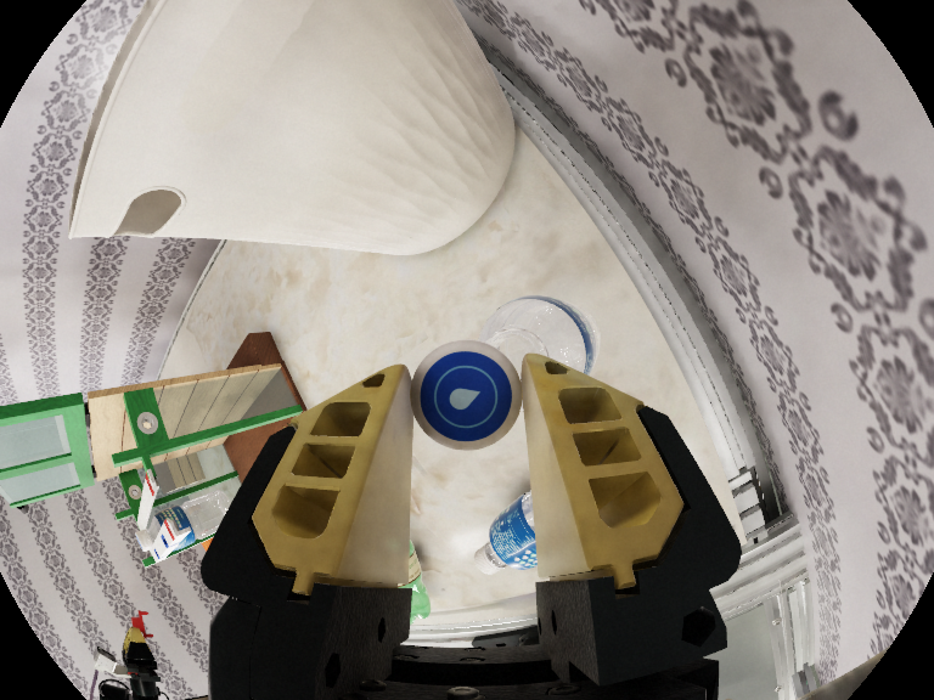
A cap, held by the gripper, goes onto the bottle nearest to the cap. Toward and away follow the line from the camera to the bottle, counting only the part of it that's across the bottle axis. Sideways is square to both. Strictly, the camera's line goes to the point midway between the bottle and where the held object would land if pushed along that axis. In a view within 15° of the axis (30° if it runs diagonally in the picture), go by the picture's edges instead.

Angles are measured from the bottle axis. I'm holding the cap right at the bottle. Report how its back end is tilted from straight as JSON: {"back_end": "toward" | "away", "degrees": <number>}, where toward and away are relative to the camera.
{"back_end": "toward", "degrees": 22}
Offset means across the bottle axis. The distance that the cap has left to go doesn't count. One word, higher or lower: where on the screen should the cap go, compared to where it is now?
higher
